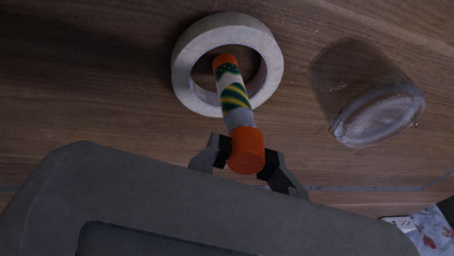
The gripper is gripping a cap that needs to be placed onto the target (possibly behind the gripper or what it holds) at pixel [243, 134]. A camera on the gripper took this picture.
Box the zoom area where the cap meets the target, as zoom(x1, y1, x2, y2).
zoom(190, 80, 300, 190)
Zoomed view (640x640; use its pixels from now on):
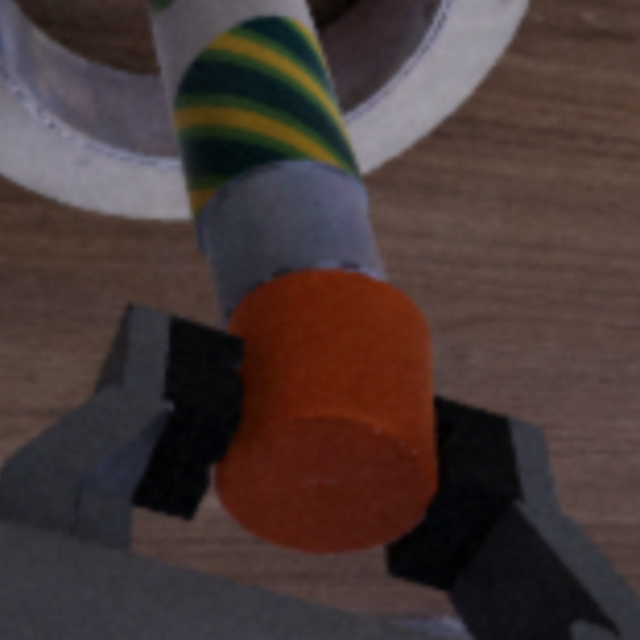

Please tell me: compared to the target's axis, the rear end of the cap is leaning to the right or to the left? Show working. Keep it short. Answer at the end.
Leading end at (327, 343)
20 mm back along its center line: (324, 463)
If it were straight, that would be at (362, 473)
The difference has a component of 33.9 px to the left
At about 8.32 px/mm, that's 33.9 / 8.32 = 4.1 mm
Its rear end leans asin(4.1 / 20) = 12° that way, so its leading end points to the right
Answer: Left

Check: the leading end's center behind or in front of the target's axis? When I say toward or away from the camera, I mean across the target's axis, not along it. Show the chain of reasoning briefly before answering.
Leading end at (327, 343), target at (308, 320)
Gap along the axis ≈ 12.8 mm
Pushed straight on, it lands at (307, 268)
Its miss has a component of 50.3 px toward the viewer
Scale that way ≈ 4.4 px/mm
Offset = 50.3 / 4.4 = 11.4 mm
Answer: In front

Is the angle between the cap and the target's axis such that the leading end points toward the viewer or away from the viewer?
Away

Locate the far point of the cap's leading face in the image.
(341, 411)

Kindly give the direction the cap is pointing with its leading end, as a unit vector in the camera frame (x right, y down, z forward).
[0.07, -0.68, 0.73]
